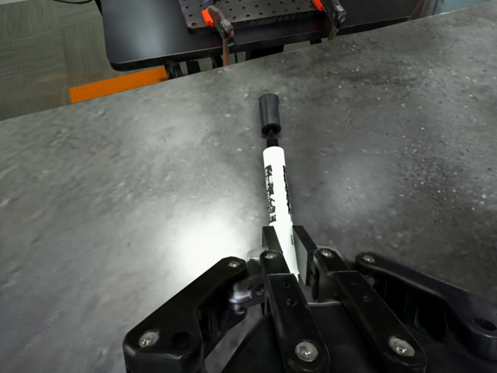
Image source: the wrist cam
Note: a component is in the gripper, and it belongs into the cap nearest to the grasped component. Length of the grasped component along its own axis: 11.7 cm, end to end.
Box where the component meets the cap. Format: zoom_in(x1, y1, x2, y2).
zoom_in(220, 90, 320, 190)
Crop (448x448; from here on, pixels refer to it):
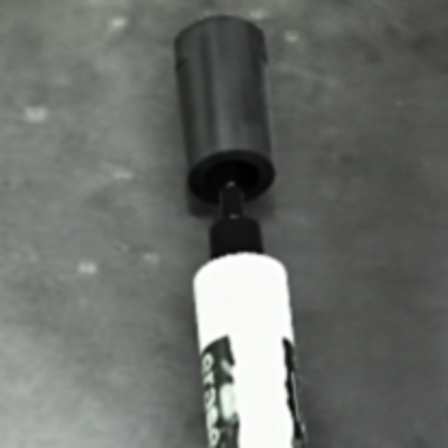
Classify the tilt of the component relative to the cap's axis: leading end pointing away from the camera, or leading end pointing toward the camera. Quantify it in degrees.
away, 0.3°
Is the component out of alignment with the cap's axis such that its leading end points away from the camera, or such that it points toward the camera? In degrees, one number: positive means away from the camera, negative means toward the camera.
0.3
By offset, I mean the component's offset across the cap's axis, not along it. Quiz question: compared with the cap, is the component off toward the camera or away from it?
Toward it
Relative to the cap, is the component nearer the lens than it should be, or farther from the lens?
Nearer
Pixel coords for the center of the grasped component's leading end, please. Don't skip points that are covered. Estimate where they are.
(229, 183)
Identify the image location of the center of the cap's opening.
(231, 178)
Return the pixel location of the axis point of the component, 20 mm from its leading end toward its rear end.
(239, 275)
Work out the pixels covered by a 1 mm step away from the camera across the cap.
3.4
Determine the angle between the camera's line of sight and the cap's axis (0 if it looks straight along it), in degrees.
52.4°
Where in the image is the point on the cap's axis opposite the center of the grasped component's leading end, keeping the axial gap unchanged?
(232, 188)
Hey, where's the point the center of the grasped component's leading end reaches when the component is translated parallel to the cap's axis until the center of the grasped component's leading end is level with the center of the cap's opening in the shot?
(228, 173)
